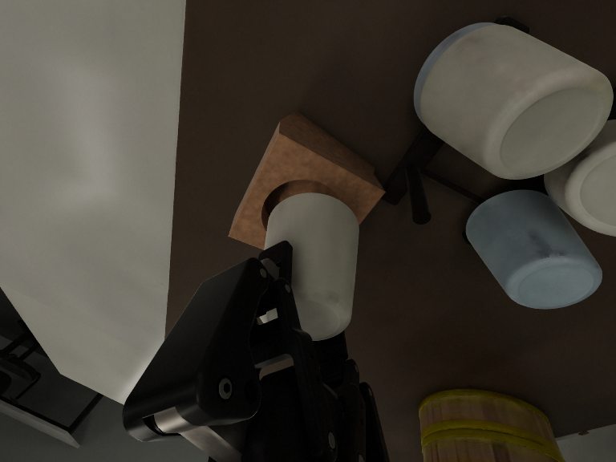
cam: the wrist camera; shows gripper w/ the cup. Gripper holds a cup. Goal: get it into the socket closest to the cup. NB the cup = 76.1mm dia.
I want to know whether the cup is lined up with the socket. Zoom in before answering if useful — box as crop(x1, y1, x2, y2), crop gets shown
crop(180, 90, 460, 370)
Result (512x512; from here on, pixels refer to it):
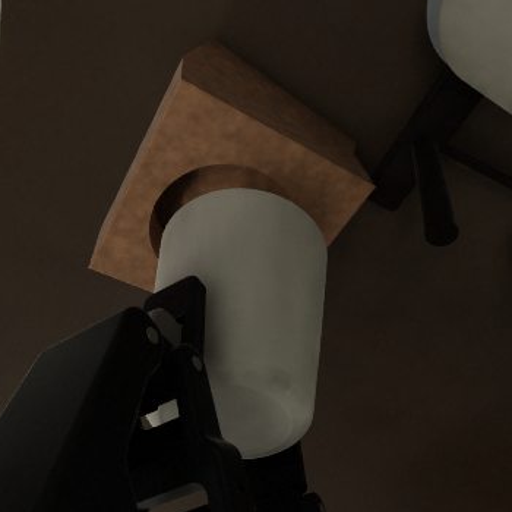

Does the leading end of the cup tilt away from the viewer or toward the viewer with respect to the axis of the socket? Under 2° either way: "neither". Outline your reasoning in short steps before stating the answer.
Leading end at [243, 258]
50 mm back along its center line: [233, 344]
If it were straight, that would be at [253, 335]
The difference has a component of 7.7 px away from the viewer
At about 1.91 px/mm, that's 7.7 / 1.91 = 4.0 mm
Its tail end leans asin(4.0 / 50) = 5° that way, so its leading end points toward the viewer
Answer: toward

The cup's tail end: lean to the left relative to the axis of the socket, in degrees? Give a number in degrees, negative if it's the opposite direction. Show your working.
Leading end at [243, 258]
50 mm back along its center line: [233, 344]
If it were straight, that would be at [253, 335]
The difference has a component of 20.7 px to the left
At about 2.65 px/mm, that's 20.7 / 2.65 = 7.8 mm
Its tail end leans asin(7.8 / 50) = 9° that way, so its leading end points to the right
Answer: 9

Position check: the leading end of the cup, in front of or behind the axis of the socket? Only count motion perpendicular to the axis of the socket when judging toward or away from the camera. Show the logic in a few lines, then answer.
Leading end at [243, 258], socket at [224, 233]
Gap along the axis ≈ 39.8 mm
Pushed straight in, it lands at [237, 215]
Its miss has a component of 15.9 px toward the viewer
Scale that way ≈ 1.61 px/mm
Offset = 15.9 / 1.61 = 9.9 mm
Answer: in front

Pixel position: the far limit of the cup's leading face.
[249, 315]

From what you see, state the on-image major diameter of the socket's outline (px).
148 px

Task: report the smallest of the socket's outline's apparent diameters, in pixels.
126 px

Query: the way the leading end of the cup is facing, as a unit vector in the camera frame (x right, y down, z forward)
[0.09, -0.65, 0.76]
